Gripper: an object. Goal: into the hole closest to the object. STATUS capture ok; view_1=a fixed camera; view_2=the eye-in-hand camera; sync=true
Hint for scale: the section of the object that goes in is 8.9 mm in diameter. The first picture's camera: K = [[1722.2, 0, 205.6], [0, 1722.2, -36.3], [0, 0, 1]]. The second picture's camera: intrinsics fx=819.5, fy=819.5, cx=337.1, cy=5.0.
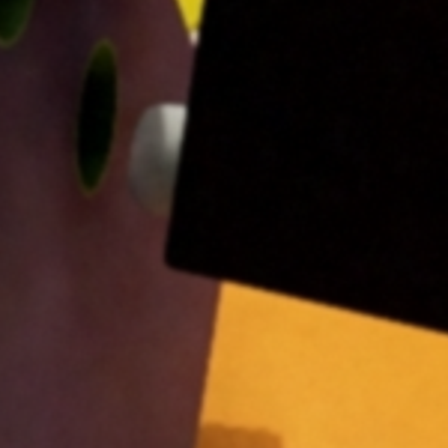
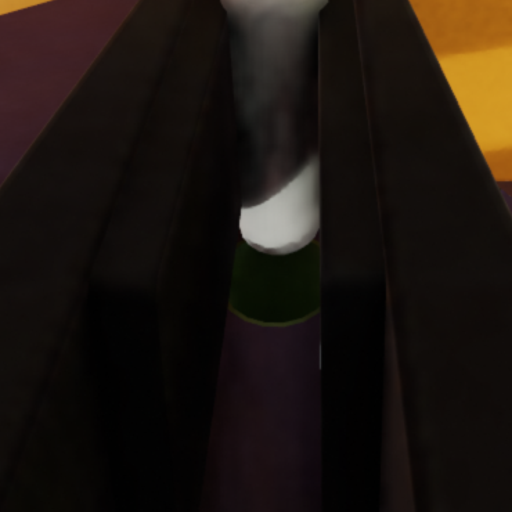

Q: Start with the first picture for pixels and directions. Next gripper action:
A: Move the object 0.29 cm toward the top of the picture and 0.18 cm to the near side. Then slide it straight in.
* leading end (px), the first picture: [131, 158]
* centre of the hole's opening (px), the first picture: [97, 117]
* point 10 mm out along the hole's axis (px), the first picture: [223, 130]
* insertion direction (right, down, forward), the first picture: [-0.98, -0.08, 0.20]
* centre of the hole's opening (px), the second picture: [277, 275]
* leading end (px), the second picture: [279, 232]
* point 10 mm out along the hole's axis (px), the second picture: [276, 203]
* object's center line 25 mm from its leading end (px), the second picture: [276, 32]
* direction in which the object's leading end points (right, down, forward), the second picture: [-0.03, 0.85, 0.53]
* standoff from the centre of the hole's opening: 0.26 cm
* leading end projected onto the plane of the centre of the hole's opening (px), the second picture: [280, 249]
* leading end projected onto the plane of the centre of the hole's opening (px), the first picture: [99, 154]
